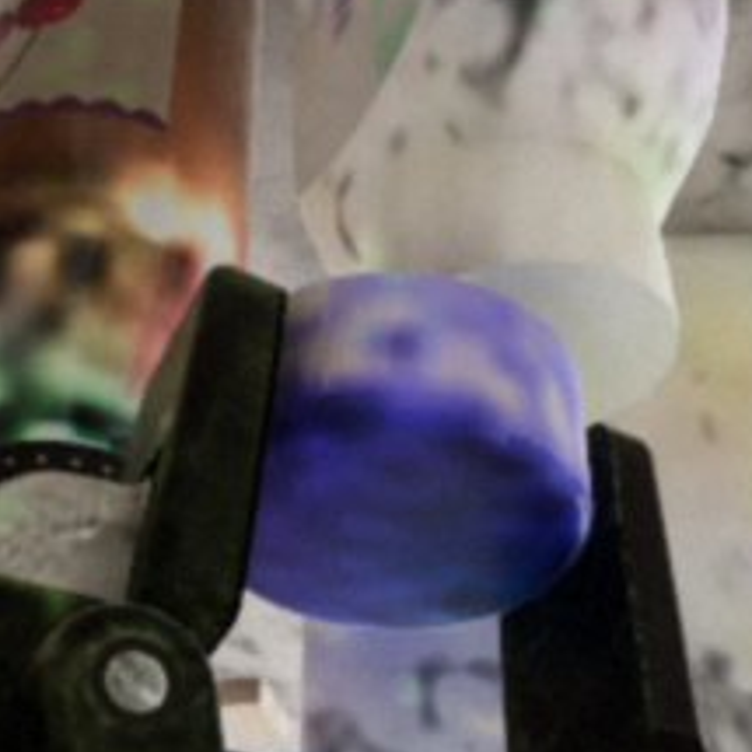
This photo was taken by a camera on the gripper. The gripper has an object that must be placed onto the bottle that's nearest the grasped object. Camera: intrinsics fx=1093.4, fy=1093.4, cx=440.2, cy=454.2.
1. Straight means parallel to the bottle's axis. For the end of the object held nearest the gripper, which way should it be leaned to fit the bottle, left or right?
right
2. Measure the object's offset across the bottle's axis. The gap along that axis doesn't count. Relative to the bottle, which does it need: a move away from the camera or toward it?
away
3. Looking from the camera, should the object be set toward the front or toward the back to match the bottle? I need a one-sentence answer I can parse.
It should be set toward the back.
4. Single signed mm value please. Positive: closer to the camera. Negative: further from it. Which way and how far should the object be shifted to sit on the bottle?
-6.2
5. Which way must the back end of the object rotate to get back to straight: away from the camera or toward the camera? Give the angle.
Away from the camera, 7°
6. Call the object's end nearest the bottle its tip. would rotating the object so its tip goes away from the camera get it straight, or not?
no
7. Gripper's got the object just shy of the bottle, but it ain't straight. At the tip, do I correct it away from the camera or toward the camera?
Toward
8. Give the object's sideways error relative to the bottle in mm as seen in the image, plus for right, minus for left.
-14.4 mm
